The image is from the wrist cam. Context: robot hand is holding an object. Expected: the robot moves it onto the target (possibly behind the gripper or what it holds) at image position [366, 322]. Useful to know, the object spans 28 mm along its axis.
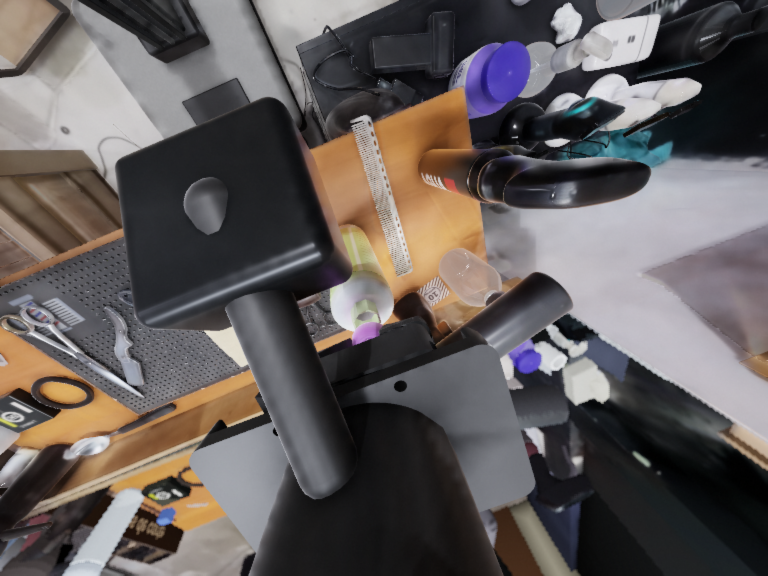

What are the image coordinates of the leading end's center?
[370, 335]
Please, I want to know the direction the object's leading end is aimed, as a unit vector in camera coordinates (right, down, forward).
[-0.17, -0.48, 0.86]
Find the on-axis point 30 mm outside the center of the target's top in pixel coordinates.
[373, 349]
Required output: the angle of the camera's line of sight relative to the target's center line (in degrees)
37.2
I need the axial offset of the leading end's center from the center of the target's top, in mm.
5.8
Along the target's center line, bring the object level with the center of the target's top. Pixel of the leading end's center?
[369, 331]
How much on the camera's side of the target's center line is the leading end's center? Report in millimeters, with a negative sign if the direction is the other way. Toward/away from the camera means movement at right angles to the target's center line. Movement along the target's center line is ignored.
-8.8
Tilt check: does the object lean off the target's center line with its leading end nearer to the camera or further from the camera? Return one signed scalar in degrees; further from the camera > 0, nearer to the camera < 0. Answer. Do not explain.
-0.2
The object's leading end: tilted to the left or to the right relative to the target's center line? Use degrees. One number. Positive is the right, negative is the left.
+1.5
